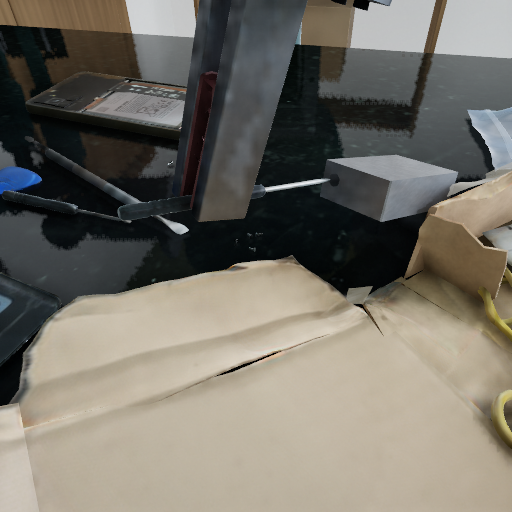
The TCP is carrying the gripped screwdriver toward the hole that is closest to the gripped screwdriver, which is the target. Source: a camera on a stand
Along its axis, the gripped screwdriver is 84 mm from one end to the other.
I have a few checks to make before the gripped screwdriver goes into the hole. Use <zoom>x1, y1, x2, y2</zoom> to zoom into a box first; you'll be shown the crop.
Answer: <zoom>250, 130, 350, 230</zoom>
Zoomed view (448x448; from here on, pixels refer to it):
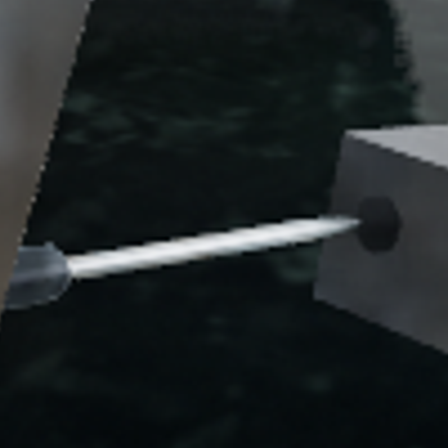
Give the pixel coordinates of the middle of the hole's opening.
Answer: (377, 224)
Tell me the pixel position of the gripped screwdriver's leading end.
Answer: (356, 221)
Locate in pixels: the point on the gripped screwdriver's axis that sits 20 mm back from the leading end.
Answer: (177, 251)
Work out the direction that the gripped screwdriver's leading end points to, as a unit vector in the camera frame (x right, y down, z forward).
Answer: [0.84, -0.22, 0.50]
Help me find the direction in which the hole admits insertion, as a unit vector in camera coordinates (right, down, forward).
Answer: [0.78, -0.18, 0.60]
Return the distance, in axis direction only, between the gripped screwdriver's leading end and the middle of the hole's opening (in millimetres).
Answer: 3 mm
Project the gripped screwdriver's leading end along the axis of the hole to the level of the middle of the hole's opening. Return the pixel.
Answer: (379, 219)
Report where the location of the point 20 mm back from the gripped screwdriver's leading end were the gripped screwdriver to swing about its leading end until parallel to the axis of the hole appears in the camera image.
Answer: (194, 239)
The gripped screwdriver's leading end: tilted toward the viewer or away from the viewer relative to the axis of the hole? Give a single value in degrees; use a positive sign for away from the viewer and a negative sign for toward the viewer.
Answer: -7
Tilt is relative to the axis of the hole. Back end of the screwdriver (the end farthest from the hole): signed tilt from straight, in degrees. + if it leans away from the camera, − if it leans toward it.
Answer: 7°
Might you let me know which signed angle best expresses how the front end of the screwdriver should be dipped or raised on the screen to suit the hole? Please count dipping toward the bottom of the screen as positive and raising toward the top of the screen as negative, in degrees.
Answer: +2°
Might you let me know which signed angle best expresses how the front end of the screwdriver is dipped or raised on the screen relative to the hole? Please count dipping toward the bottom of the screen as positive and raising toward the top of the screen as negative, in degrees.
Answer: -2°
